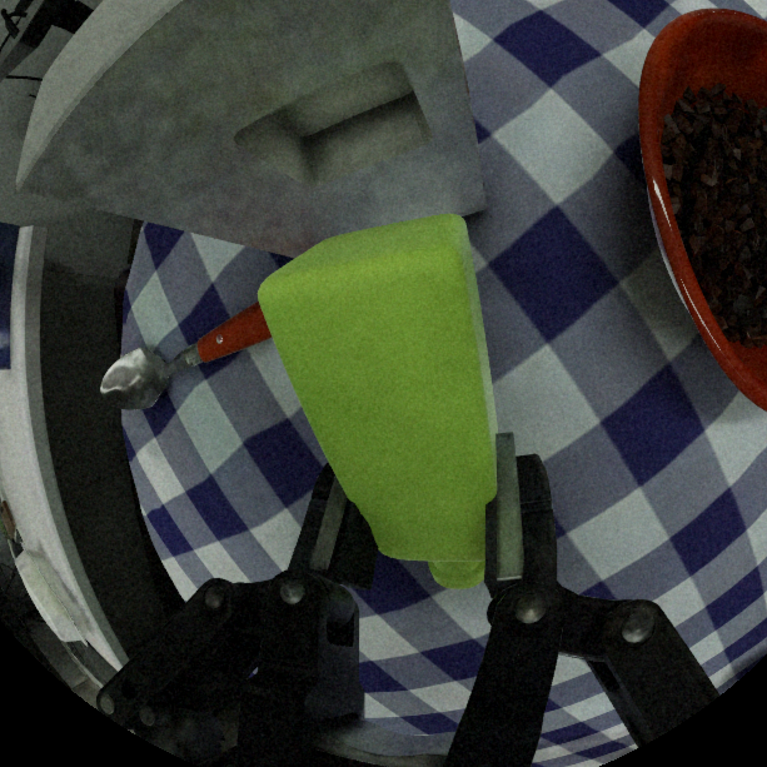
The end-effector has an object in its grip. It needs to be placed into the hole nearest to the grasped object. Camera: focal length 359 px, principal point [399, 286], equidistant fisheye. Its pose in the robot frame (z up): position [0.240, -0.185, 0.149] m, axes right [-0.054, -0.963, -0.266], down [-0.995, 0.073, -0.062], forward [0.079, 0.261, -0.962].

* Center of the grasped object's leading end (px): [369, 239]
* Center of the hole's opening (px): [343, 136]
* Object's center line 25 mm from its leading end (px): [401, 358]
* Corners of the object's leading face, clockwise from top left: [247, 285], [324, 236], [462, 208], [454, 247]
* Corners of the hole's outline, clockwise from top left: [225, 138], [397, 54], [435, 141], [311, 189]
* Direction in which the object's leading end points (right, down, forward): [-0.23, -0.92, -0.32]
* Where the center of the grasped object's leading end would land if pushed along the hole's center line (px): [342, 129]
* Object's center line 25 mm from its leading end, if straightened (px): [404, 377]
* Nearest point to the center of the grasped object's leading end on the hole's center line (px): [369, 243]

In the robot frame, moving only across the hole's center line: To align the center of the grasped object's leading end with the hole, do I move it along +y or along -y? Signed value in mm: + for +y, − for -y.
0.8

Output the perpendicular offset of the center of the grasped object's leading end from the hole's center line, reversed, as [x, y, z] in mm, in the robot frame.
[-0.2, 0.8, -2.4]

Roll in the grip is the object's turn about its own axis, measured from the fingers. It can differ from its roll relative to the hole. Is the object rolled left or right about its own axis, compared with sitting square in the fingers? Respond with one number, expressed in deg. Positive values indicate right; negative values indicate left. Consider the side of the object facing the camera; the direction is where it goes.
-1

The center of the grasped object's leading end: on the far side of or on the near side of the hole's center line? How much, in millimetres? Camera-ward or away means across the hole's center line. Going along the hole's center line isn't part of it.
2.6 mm to the near side

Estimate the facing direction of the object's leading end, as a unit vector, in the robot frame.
[0.90, 0.07, 0.42]

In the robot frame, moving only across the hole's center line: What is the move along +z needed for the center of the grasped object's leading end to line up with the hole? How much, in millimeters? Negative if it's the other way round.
-2.4

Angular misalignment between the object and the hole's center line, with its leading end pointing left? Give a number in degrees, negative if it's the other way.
0

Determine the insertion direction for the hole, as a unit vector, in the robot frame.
[0.98, 0.21, 0.00]

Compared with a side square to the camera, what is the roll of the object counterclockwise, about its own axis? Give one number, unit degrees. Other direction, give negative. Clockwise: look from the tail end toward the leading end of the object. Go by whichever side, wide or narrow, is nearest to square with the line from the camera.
19

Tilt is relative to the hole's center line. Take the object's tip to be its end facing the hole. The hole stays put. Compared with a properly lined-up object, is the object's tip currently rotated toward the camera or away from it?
The tip is rotated 26° toward the camera.

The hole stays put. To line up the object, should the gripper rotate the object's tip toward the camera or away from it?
Rotate the tip 26° away from the camera.

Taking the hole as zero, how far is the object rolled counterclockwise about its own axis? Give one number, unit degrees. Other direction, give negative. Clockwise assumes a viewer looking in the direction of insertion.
2
